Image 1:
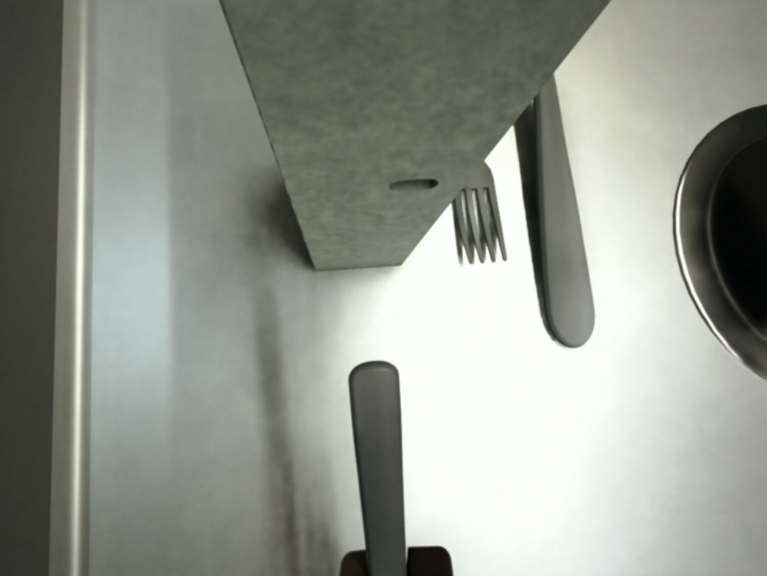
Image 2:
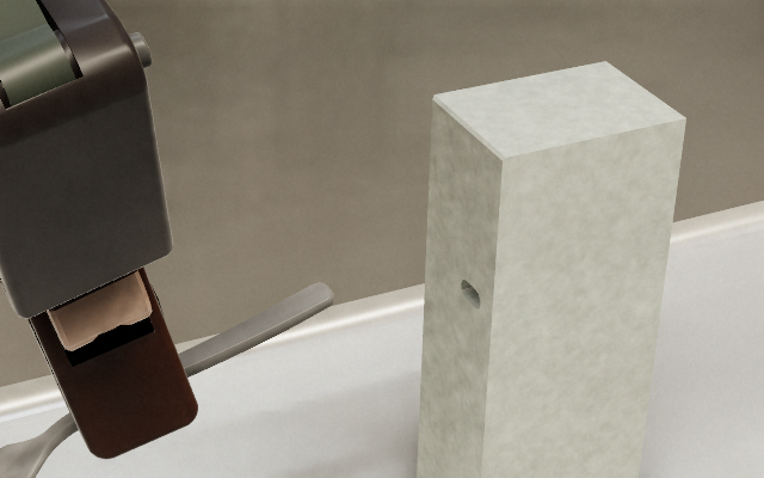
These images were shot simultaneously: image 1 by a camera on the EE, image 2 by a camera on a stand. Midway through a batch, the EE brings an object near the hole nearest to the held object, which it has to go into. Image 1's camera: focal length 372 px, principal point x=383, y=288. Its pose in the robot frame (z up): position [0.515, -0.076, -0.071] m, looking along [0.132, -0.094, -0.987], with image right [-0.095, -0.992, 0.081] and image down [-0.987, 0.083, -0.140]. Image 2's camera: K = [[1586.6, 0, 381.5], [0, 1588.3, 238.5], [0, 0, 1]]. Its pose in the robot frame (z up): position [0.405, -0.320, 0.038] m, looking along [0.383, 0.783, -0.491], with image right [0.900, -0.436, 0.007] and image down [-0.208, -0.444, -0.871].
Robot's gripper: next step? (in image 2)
Swing the object's rear end 14° up in the image and 10° toward the camera, pivoting on its leading end. Shift the object 0.007 m down in the image and 0.006 m toward the camera. Then slide it straight in.
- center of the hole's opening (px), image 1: x=413, y=185
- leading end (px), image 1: x=373, y=361
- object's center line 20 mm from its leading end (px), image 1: x=381, y=491
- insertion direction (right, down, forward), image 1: [-0.09, -0.99, 0.13]
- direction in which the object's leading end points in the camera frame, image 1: [-0.06, -0.98, -0.17]
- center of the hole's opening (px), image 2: x=470, y=293
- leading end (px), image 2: x=331, y=290
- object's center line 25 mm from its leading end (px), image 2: x=217, y=351
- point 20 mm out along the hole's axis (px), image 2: x=379, y=317
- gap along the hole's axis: 0.026 m
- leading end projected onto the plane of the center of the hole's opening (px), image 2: x=449, y=261
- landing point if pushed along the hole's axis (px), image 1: x=356, y=180
